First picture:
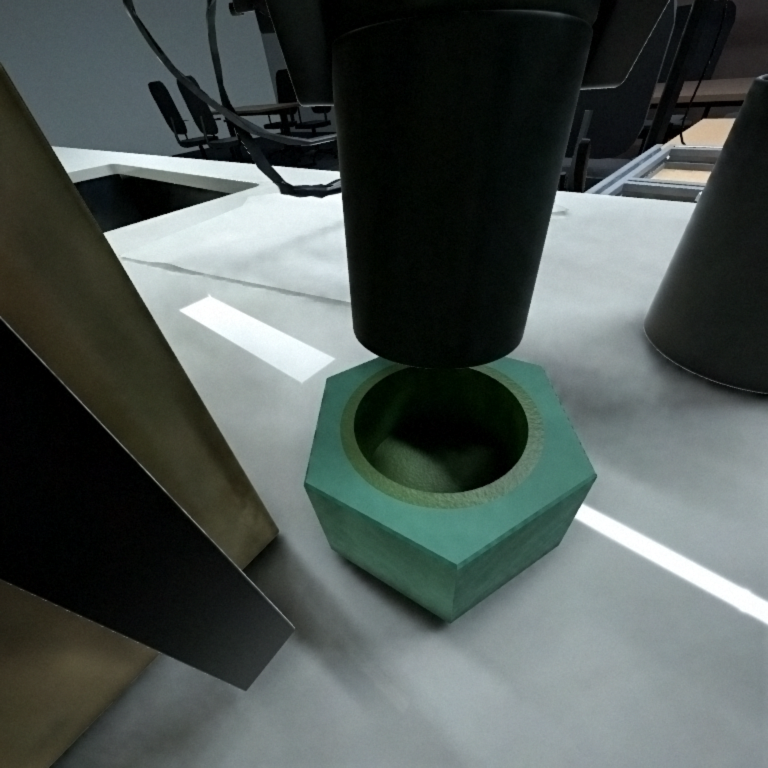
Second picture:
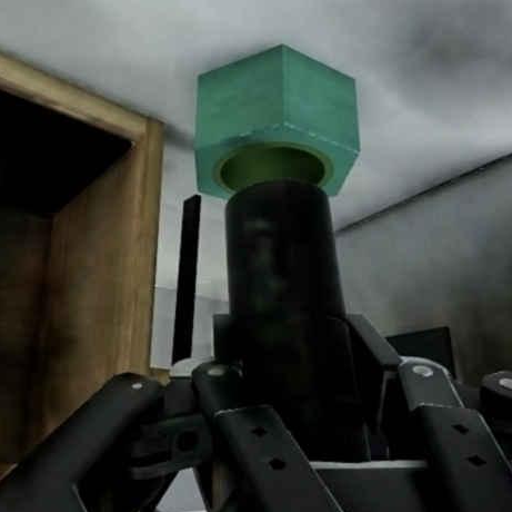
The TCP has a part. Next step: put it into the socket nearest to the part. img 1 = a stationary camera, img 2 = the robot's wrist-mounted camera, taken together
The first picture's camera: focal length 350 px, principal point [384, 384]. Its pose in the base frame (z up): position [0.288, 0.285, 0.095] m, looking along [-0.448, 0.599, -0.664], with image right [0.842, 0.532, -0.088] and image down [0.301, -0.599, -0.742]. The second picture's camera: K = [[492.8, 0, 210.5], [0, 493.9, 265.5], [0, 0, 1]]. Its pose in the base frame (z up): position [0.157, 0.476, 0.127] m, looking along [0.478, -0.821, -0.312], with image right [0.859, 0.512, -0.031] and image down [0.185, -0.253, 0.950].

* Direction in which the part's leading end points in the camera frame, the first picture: [0.03, 0.81, 0.58]
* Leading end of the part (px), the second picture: [276, 207]
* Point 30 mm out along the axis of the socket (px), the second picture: [272, 246]
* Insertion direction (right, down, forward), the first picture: [0.09, 0.74, 0.66]
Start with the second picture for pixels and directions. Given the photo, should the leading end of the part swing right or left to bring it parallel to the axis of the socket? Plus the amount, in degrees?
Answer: 4° right
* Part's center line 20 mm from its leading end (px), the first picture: [442, 231]
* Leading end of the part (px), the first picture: [435, 325]
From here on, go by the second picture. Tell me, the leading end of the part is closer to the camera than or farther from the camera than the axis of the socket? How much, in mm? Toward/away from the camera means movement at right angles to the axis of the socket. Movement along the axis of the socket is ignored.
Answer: 10 mm closer
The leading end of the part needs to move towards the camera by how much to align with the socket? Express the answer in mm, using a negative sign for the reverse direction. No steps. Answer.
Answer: -10
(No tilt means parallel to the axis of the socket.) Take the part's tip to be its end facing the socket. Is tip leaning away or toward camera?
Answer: away
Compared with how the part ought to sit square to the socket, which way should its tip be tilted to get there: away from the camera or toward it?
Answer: Toward it
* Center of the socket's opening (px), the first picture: [438, 416]
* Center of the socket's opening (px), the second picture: [271, 174]
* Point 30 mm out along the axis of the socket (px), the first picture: [440, 306]
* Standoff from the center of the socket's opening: 19 mm
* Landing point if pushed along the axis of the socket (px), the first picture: [435, 387]
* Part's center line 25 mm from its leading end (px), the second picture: [282, 271]
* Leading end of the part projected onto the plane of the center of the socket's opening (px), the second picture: [275, 160]
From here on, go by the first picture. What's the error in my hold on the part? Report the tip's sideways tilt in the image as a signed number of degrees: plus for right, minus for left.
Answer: -3°
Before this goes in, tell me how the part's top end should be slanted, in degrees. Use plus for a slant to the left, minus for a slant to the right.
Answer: +3°
